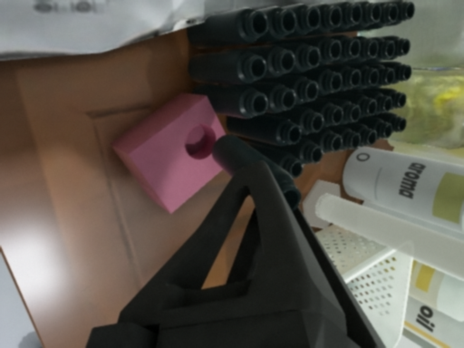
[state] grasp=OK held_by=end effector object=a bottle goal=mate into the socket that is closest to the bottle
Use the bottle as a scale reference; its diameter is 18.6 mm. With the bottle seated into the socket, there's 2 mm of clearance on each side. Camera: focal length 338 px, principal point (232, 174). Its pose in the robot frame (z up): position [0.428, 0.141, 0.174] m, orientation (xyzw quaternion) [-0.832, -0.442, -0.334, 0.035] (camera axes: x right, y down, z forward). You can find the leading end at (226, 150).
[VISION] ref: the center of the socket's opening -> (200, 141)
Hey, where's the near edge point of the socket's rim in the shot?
(185, 136)
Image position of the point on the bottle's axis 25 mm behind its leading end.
(246, 166)
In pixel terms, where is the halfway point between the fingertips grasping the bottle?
(263, 179)
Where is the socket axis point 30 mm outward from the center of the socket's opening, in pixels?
(228, 150)
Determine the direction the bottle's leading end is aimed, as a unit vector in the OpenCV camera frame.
[-0.40, -0.38, 0.83]
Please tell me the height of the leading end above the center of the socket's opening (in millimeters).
28.4 mm
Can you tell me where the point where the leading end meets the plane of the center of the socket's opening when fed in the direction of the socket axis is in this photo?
(200, 141)
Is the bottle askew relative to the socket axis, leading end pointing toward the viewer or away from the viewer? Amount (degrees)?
Away, 8°
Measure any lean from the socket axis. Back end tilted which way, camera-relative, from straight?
Toward the camera.
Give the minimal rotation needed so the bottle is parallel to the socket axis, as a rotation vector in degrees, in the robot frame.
[-14, -1, 0]
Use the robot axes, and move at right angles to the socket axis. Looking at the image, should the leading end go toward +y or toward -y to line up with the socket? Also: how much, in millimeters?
+y, 0.1 mm
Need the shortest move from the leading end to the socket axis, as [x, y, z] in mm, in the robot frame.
[0.0, 0.1, 0.0]
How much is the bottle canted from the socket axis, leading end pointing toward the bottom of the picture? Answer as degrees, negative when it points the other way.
-11
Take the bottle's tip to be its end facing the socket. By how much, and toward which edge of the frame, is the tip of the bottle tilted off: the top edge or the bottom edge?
11° toward the top edge
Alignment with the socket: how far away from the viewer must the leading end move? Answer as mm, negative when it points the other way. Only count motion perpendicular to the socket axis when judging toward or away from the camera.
0.0
